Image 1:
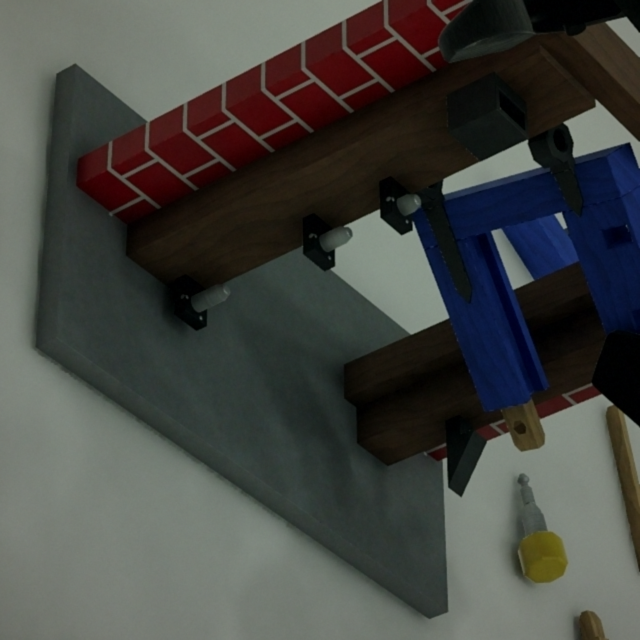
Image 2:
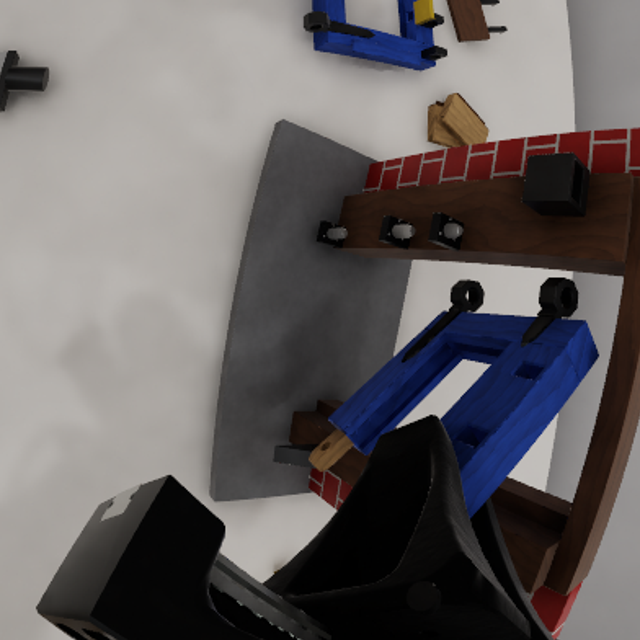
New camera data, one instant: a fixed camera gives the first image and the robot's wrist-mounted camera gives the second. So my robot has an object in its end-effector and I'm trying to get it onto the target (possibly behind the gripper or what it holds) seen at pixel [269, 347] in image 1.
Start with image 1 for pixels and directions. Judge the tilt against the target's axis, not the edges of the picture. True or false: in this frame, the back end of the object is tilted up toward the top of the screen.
False

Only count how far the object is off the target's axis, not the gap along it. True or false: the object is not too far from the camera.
False

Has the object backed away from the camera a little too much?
Yes

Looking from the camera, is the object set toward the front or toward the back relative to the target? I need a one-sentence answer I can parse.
It is set toward the back.

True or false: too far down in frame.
True

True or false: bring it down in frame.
False

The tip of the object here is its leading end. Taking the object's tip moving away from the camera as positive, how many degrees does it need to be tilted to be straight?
-11°

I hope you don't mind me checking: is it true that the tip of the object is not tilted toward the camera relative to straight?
Yes

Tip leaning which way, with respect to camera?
Away from the camera.
